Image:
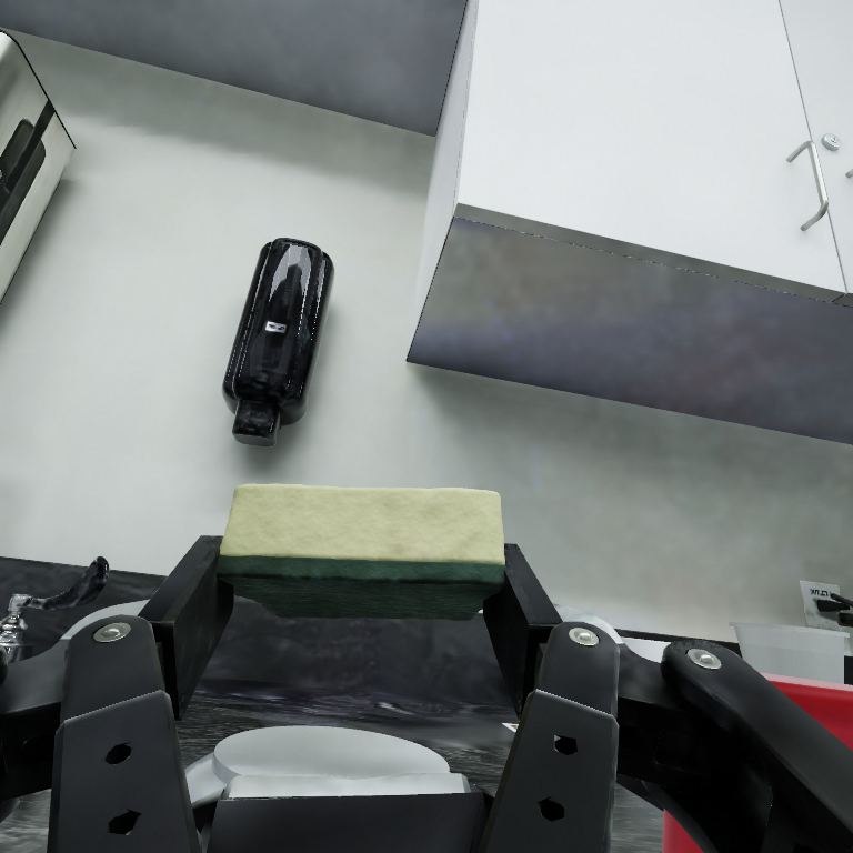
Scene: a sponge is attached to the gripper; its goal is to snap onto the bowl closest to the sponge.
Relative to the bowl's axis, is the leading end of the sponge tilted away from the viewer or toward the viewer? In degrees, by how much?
toward, 7°
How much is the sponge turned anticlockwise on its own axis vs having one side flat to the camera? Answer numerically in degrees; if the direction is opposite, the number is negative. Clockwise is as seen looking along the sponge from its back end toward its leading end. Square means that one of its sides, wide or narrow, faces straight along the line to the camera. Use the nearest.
-5
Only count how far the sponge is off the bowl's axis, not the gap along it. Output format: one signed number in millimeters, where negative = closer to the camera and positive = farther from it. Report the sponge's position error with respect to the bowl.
-4
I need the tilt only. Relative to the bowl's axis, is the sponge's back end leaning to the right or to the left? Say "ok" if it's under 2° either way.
left
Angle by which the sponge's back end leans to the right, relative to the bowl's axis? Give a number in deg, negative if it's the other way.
-4
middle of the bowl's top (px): (335, 753)
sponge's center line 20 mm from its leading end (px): (370, 539)
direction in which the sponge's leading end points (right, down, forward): [-0.02, 0.89, -0.45]
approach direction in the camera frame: [-0.11, 0.93, -0.35]
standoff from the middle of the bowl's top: 38 mm
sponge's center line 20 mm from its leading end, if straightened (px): (375, 538)
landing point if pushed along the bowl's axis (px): (344, 758)
